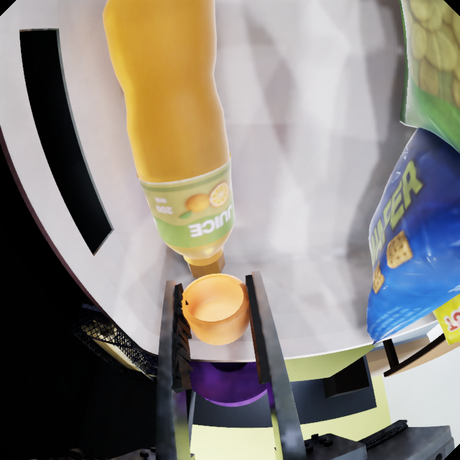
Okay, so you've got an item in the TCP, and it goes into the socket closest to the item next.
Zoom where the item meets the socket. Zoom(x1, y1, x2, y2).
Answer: zoom(140, 270, 270, 400)
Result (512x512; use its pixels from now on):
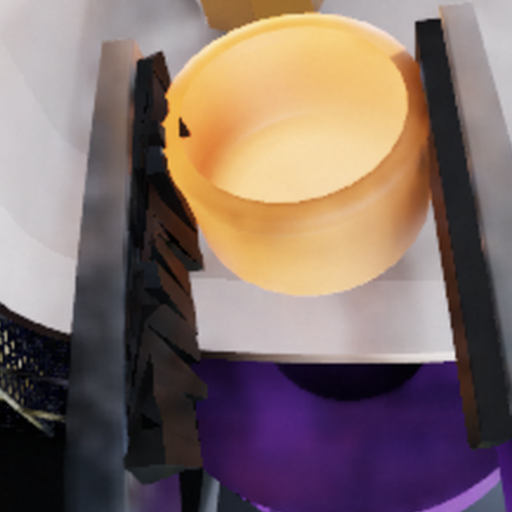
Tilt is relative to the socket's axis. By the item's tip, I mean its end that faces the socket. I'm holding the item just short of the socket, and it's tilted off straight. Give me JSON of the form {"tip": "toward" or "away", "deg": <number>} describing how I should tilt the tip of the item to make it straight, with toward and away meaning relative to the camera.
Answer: {"tip": "away", "deg": 7}
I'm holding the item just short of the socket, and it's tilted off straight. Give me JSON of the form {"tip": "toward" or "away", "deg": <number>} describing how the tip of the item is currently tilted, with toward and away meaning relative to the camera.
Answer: {"tip": "toward", "deg": 7}
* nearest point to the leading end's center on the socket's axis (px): (315, 184)
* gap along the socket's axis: 53.4 mm
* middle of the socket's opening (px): (349, 319)
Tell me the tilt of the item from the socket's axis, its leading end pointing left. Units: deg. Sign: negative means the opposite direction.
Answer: 0
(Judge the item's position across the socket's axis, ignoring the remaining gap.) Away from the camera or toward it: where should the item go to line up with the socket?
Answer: Away from it
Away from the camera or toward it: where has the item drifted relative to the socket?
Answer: Toward it
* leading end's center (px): (315, 200)
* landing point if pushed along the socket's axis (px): (350, 330)
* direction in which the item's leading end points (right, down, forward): [0.11, 0.84, 0.53]
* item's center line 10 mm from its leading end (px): (303, 155)
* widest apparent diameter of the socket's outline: 176 px
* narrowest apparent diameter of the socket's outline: 157 px
